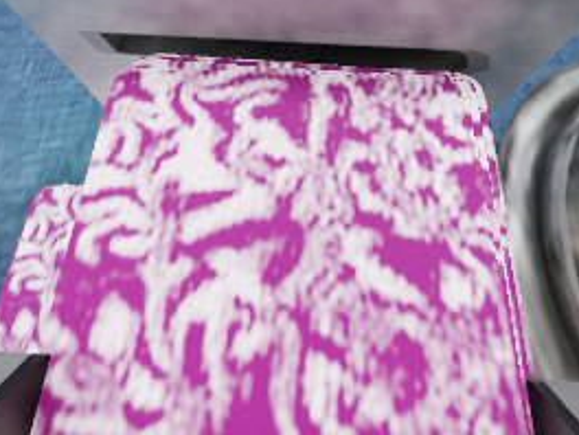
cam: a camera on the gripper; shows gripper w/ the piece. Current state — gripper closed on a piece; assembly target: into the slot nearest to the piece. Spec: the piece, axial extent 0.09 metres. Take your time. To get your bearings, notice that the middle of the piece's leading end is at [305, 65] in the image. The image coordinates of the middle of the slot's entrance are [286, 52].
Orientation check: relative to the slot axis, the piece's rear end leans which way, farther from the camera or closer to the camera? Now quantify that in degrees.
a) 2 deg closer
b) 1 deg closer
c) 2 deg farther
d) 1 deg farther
c
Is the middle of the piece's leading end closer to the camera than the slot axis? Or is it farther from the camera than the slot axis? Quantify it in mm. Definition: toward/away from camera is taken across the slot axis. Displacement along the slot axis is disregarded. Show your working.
Leading end at [305, 65], slot at [286, 52]
Gap along the axis ≈ 2.1 mm
Pushed straight in, it lands at [305, 53]
Its miss has a component of 0.3 px closer to the camera
Scale that way ≈ 2.32 px/mm
Offset = 0.3 / 2.32 = 0.1 mm
Answer: closer, 0.1 mm
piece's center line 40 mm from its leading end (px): [289, 394]
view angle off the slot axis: 67 deg
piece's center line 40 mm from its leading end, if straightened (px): [288, 395]
